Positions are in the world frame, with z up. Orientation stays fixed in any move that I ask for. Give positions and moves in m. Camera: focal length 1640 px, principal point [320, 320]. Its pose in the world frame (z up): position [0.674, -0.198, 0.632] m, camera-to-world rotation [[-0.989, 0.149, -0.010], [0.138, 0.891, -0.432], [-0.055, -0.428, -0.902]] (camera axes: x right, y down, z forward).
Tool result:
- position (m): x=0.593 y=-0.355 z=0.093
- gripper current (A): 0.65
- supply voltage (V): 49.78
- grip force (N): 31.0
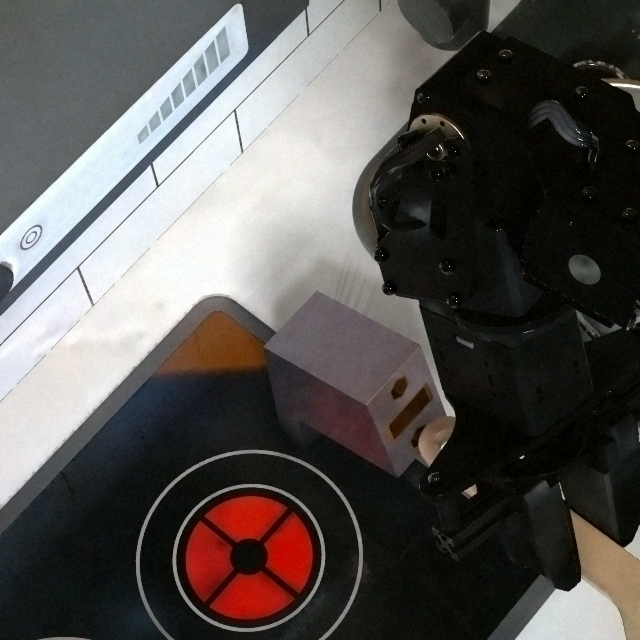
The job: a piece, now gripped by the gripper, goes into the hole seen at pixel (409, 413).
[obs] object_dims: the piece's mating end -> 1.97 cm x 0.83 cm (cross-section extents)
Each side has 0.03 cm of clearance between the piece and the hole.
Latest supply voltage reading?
49.78 V
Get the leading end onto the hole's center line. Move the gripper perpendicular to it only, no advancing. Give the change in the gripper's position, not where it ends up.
x=0.002 y=-0.001 z=0.007
